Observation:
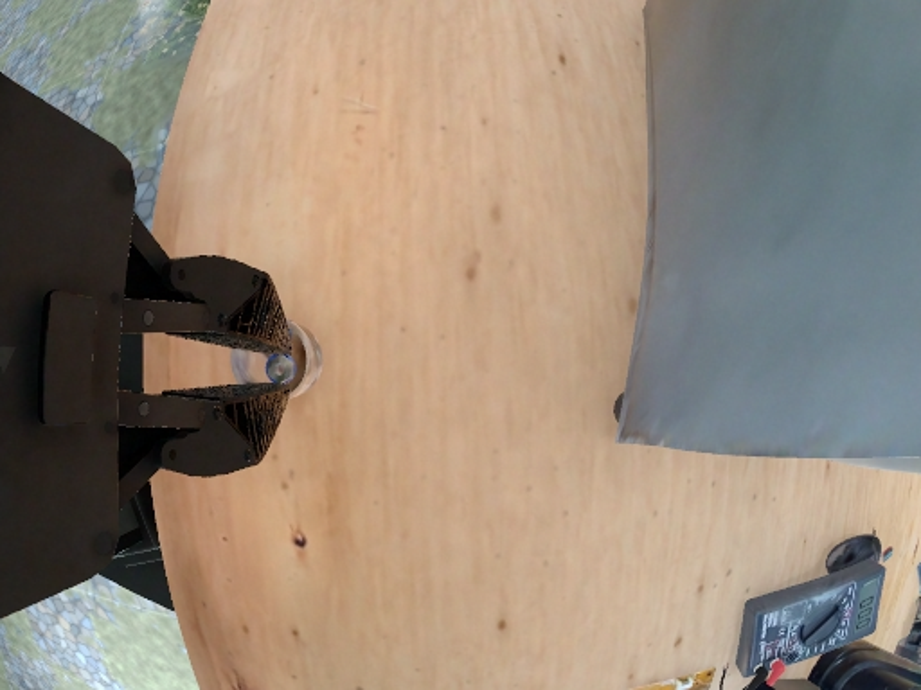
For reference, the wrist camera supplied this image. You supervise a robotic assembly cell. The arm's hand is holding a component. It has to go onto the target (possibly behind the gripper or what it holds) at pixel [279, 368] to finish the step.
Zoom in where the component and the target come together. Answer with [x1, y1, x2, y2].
[200, 280, 380, 460]
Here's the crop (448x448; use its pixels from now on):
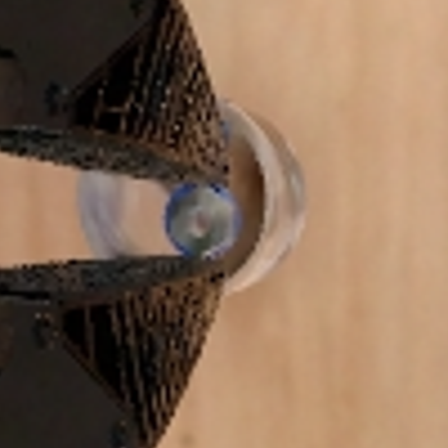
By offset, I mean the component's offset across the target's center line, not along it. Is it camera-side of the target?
Yes.
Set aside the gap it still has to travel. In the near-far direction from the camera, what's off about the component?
It's too near the camera.
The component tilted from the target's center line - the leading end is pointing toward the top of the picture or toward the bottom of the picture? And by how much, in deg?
Can't tell exactly from this view: probably between 13° up and 30° down. A closer look or another angle would help.
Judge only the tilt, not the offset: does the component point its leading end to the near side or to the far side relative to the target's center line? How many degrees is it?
Unclear from this view: somewhere between 14° to the near side and 33° to the far side. A closer look or another angle would help.
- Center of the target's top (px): (198, 219)
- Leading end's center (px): (207, 221)
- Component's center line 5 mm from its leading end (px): (198, 221)
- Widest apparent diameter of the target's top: 78 px
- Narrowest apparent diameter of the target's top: 71 px
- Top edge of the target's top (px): (199, 180)
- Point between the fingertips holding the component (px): (204, 221)
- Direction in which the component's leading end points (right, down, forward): [-0.07, 0.06, 1.00]
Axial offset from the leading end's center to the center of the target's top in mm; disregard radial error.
Can't tell exactly from this far: about 0 to 23 mm. A closer look would settle it.
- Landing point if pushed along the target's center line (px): (237, 222)
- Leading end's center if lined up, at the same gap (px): (165, 218)
